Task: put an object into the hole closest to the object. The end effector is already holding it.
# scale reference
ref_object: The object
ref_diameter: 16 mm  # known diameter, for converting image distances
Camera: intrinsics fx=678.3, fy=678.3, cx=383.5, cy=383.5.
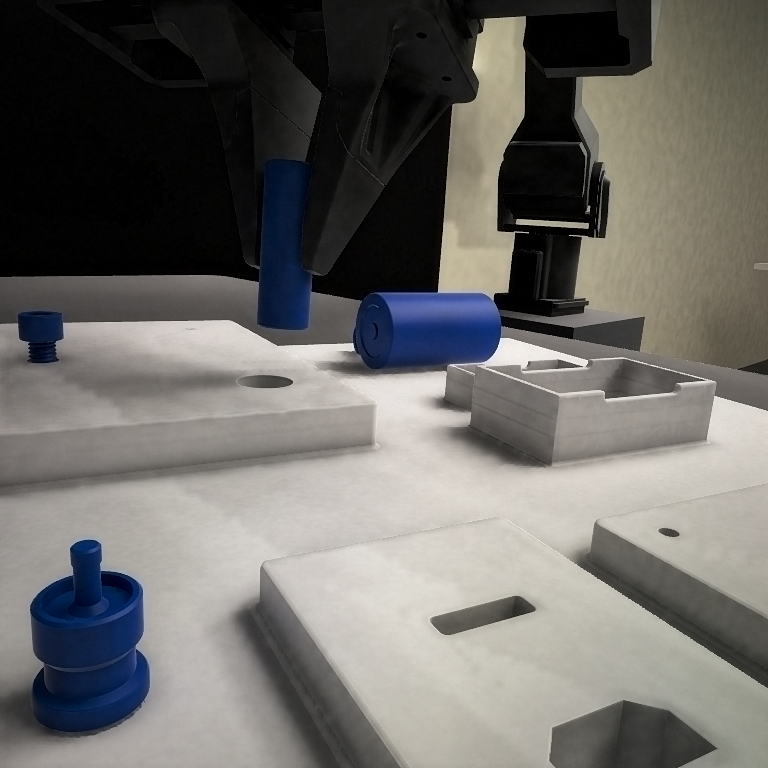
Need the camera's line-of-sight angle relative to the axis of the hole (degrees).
76°
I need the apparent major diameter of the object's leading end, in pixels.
52 px
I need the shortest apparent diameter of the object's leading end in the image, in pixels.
5 px
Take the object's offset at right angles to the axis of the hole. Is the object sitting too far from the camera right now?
Yes
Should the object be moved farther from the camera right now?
No
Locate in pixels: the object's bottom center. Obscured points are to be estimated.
(282, 327)
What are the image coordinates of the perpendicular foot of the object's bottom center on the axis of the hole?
(265, 331)
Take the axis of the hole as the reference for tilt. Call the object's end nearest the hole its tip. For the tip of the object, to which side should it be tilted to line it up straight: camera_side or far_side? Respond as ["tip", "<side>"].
["tip", "far_side"]
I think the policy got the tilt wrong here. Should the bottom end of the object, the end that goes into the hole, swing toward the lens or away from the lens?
away
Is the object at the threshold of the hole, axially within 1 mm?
No
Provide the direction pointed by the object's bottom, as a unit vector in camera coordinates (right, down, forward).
[-0.08, 0.98, 0.17]
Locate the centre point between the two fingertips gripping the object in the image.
(290, 271)
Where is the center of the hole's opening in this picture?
(264, 381)
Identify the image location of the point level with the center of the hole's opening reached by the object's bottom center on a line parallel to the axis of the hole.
(281, 375)
